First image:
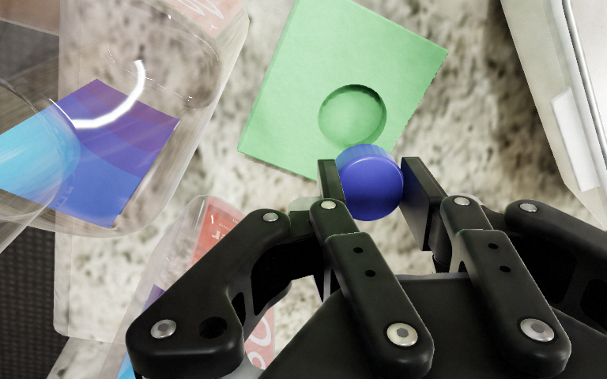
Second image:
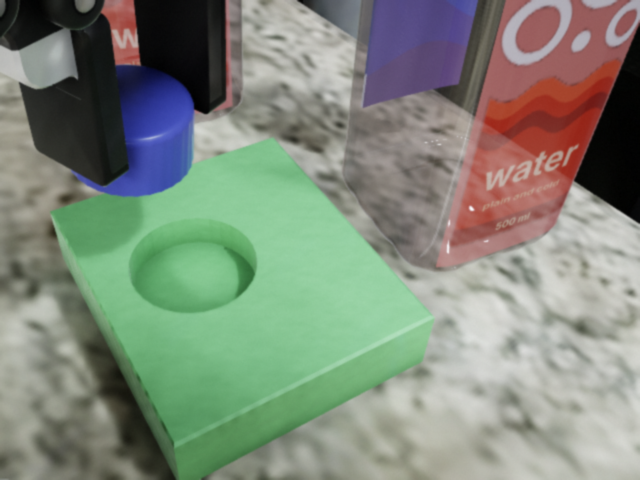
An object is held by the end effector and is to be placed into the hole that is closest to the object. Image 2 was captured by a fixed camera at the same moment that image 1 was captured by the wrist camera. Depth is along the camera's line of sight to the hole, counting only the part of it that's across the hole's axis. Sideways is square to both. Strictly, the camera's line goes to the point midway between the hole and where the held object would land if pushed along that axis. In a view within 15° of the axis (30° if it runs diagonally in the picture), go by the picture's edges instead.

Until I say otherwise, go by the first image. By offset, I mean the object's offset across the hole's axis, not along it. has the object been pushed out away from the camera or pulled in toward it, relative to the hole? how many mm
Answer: pushed out away from the camera, 15.5 mm
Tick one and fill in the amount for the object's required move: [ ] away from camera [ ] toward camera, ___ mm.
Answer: Toward camera, 15.5 mm
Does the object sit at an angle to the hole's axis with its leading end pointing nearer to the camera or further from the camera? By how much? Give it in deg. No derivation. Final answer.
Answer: Further, 7 degrees
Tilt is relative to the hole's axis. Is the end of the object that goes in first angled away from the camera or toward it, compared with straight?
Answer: away
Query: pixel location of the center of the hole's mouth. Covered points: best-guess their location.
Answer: (352,119)
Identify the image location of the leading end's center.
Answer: (363,176)
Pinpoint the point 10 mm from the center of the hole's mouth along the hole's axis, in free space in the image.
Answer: (355,125)
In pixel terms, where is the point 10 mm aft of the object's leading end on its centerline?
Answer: (367,184)
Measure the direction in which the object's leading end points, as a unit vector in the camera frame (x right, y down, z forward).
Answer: [-0.02, -0.37, 0.93]
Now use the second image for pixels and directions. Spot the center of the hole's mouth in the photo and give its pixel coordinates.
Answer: (193,262)
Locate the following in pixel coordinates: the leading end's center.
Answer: (130,153)
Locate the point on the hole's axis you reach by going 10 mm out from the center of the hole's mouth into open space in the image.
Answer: (191,237)
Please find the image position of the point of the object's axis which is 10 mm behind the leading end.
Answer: (130,121)
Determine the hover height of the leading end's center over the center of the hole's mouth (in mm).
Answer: 30.5 mm
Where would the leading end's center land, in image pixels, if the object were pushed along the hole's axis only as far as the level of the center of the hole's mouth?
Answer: (144,237)
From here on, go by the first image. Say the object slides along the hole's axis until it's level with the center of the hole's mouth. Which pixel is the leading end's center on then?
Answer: (351,150)
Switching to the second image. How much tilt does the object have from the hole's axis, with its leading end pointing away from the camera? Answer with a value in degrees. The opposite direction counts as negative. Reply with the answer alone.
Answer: +3
